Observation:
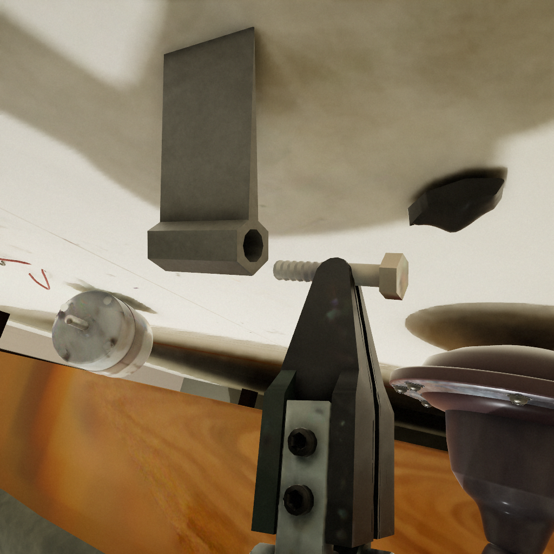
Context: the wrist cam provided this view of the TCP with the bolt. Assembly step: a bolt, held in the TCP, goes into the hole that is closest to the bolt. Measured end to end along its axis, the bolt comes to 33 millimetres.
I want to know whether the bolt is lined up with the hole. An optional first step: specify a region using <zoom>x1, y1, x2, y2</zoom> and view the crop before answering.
<zoom>190, 170, 370, 350</zoom>
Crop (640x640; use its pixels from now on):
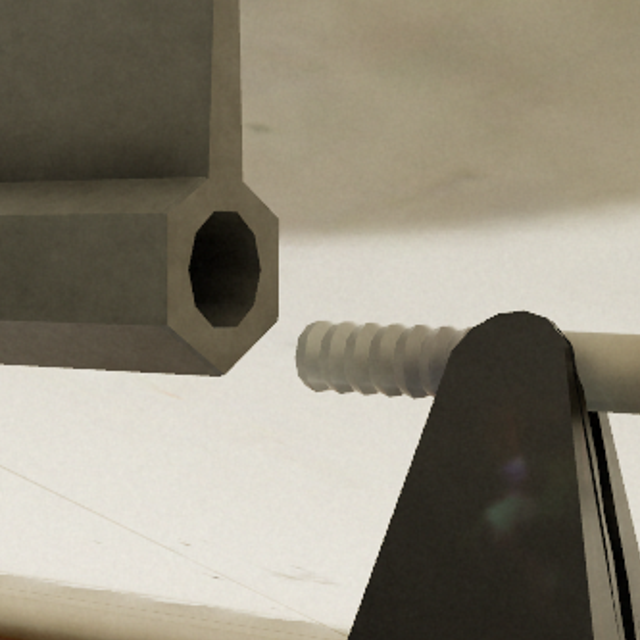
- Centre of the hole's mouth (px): (225, 269)
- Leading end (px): (311, 355)
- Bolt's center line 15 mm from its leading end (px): (495, 365)
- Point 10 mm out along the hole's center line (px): (333, 271)
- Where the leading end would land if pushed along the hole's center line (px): (223, 351)
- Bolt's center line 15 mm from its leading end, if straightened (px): (488, 363)
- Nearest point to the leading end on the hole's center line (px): (313, 270)
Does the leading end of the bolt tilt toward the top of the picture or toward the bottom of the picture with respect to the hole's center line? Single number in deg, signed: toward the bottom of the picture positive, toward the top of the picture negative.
-1
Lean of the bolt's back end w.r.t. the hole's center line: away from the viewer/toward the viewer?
Away
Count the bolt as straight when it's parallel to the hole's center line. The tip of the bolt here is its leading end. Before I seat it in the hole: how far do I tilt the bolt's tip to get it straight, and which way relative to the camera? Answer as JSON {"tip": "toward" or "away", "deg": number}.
{"tip": "away", "deg": 4}
